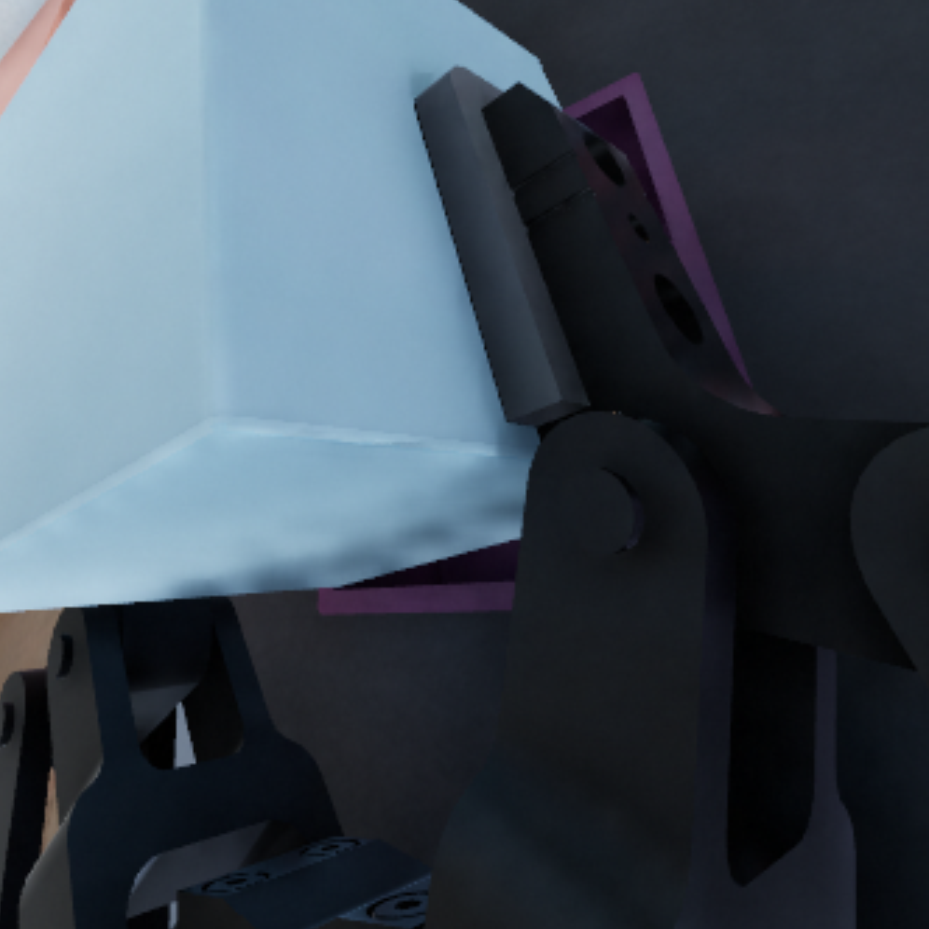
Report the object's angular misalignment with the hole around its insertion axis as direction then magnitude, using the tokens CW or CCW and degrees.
CCW 7
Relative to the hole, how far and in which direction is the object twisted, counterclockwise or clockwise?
It's twisted 7° counterclockwise.
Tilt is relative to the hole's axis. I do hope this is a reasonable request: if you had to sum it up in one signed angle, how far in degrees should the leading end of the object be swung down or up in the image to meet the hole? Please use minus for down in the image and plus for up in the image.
-7°
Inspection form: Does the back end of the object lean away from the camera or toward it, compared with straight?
The back end leans 2° toward the camera.
